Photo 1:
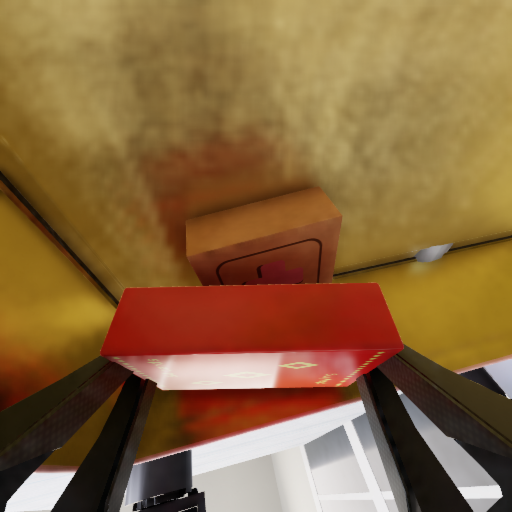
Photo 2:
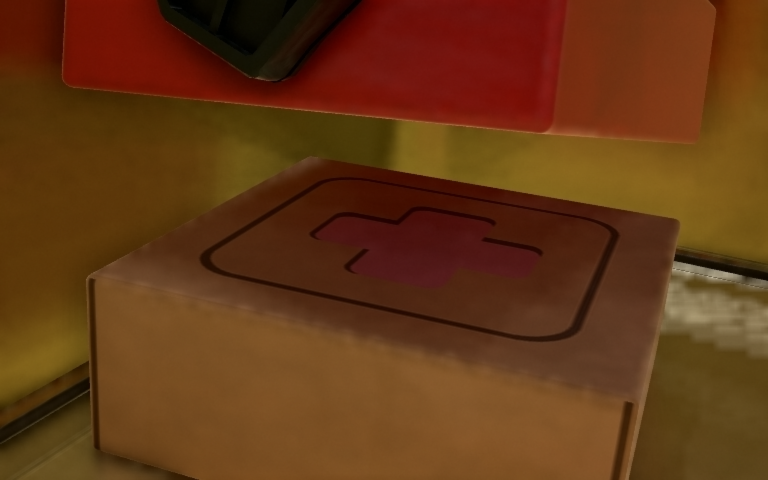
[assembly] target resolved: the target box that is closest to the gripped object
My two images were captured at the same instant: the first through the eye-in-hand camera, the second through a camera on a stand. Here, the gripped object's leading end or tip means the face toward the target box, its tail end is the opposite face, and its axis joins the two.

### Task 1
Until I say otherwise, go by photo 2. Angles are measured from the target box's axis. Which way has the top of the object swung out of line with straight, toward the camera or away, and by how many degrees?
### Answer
Away from the camera, 12.8°
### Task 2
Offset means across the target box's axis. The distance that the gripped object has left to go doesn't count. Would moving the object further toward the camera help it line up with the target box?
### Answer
Yes
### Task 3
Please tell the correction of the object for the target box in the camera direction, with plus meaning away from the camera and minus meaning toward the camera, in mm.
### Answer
-12.9 mm
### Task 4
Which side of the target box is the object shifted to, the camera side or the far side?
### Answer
The far side, 12.9 mm.
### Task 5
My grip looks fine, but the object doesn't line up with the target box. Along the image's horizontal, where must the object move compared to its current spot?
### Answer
To the left of it.
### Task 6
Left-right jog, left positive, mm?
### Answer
0.8 mm
